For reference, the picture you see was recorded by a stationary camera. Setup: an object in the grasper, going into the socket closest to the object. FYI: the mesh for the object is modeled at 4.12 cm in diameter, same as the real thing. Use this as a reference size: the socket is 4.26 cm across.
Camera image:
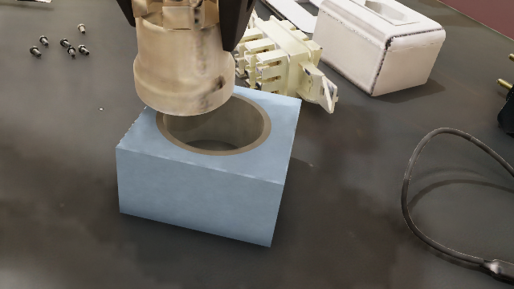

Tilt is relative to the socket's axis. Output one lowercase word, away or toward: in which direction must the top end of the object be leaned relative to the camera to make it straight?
away
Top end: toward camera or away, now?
toward
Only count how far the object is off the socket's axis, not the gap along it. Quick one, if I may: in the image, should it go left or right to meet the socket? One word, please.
right
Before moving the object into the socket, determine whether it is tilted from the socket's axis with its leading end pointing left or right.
right
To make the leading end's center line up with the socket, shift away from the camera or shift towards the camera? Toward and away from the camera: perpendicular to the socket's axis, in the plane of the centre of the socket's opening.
towards
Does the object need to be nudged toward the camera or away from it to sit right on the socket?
Toward it
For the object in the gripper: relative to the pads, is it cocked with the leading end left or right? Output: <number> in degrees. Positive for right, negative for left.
0
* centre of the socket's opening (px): [214, 119]
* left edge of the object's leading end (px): [135, 82]
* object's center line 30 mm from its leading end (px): [183, 19]
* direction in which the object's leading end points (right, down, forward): [-0.09, 0.70, 0.71]
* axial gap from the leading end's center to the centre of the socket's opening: 10 mm
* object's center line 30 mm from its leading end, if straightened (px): [188, 14]
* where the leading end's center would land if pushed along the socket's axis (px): [184, 104]
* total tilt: 9°
